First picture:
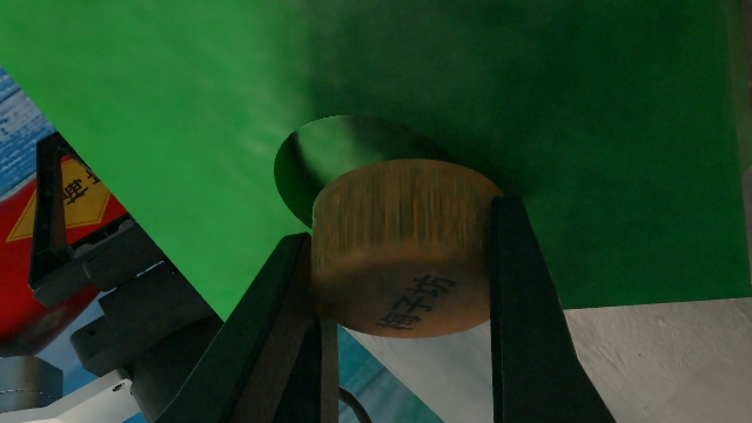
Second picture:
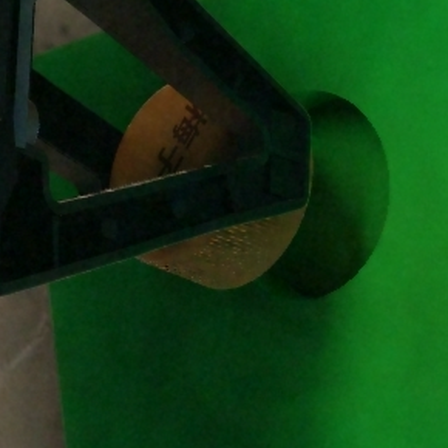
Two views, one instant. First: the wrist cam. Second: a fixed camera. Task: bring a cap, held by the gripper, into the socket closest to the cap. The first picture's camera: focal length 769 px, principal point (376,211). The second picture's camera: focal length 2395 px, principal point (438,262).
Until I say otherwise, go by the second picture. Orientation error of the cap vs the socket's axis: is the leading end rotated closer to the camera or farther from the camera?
closer

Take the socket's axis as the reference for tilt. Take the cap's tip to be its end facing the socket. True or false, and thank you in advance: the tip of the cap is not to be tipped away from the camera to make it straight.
False

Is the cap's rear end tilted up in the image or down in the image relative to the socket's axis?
up

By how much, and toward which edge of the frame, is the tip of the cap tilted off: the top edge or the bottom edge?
10° toward the bottom edge

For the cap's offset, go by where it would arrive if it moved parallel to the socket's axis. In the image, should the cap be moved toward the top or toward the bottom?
Top

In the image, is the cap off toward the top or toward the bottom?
Bottom

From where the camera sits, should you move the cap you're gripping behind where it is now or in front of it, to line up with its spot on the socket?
In front

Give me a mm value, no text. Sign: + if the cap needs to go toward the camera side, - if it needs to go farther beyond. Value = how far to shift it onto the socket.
7

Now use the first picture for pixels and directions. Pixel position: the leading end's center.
(409,214)

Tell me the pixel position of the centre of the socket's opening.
(369,190)

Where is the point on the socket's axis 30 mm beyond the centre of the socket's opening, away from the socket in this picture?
(326,346)

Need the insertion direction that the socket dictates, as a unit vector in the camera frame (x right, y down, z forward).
[0.19, -0.74, 0.65]

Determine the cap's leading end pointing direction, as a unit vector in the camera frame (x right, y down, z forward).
[0.00, -0.85, 0.52]

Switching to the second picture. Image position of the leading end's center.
(243,195)

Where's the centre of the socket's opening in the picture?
(303,195)

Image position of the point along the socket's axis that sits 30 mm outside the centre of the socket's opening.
(176,174)

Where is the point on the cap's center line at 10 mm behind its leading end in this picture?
(195,175)

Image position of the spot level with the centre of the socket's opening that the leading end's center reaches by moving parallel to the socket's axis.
(264,198)

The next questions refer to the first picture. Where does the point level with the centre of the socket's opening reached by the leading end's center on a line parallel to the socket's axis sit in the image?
(414,189)

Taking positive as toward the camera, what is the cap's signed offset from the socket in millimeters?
+3 mm
